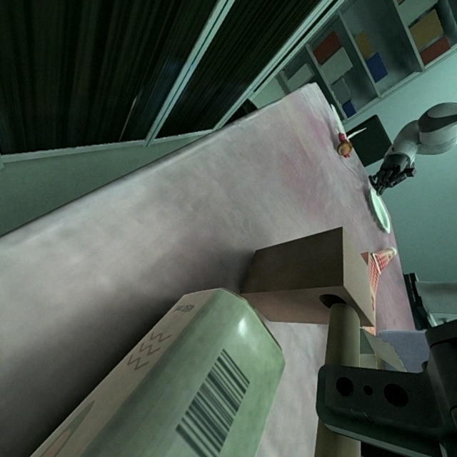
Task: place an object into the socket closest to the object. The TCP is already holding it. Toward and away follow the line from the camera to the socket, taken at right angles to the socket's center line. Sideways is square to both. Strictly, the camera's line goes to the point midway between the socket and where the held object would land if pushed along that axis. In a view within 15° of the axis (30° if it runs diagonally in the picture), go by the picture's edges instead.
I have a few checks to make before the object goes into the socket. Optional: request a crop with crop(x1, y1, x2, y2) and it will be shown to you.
crop(260, 260, 400, 400)
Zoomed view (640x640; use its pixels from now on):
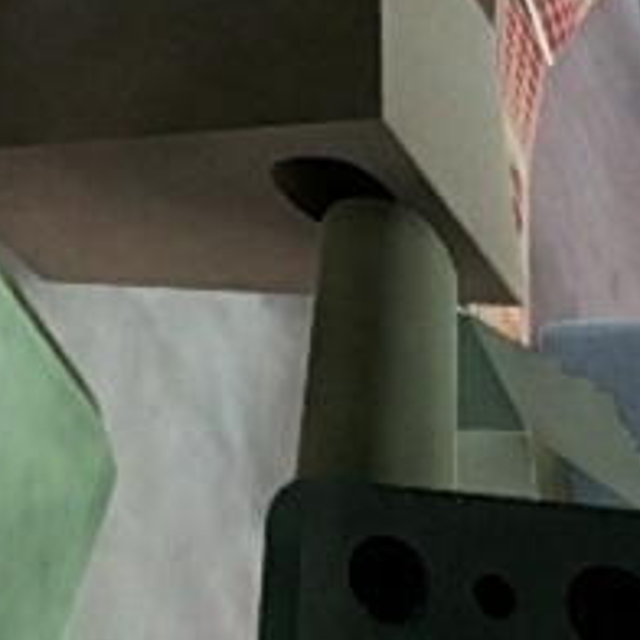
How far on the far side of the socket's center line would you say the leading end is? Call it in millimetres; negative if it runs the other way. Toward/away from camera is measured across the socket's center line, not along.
+6.4
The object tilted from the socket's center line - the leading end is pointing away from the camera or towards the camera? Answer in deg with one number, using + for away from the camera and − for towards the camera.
+6
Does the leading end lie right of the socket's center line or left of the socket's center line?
Right
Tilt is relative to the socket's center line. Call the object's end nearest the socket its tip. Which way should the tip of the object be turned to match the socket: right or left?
Left
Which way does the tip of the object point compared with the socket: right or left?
Right
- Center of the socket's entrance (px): (335, 194)
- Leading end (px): (388, 236)
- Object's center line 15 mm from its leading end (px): (382, 339)
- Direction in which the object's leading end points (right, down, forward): [0.46, -0.58, 0.68]
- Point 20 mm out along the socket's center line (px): (332, 341)
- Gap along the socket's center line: 1.4 mm
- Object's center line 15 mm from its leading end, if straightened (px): (390, 348)
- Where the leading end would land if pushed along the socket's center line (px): (388, 227)
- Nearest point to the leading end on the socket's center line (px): (335, 203)
